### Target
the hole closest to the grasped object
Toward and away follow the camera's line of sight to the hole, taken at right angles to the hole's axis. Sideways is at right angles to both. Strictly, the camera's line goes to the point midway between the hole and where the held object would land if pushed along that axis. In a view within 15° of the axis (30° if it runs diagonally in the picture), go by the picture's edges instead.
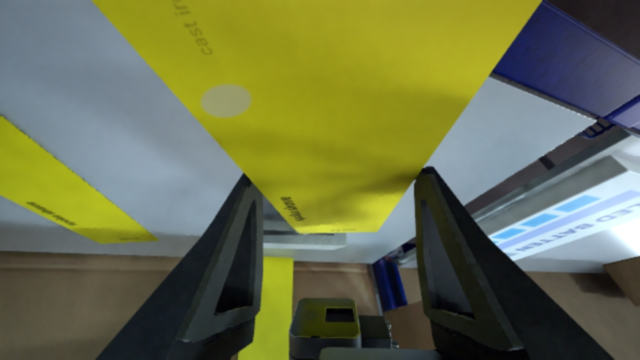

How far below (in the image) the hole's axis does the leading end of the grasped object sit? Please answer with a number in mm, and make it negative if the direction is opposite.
17.9
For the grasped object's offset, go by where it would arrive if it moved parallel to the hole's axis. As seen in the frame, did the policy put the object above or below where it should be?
Below
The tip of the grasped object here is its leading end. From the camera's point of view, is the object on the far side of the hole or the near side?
The far side
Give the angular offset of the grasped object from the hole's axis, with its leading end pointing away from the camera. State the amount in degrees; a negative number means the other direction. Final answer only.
20
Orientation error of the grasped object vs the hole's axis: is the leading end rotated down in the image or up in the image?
down
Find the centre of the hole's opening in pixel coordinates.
(299, 232)
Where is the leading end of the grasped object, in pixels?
(338, 232)
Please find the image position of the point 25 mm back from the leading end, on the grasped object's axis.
(337, 226)
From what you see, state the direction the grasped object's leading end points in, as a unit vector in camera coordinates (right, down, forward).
[0.08, 0.41, 0.91]
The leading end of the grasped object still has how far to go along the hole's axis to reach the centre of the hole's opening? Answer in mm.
Hard to tell from this far: roughly 6 to 31 mm. A closer look would help.
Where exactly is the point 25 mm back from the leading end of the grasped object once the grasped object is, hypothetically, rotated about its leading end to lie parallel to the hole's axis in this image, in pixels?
(349, 227)
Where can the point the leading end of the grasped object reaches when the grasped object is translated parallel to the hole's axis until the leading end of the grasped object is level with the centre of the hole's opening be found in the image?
(329, 236)
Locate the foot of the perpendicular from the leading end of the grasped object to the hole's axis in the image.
(305, 228)
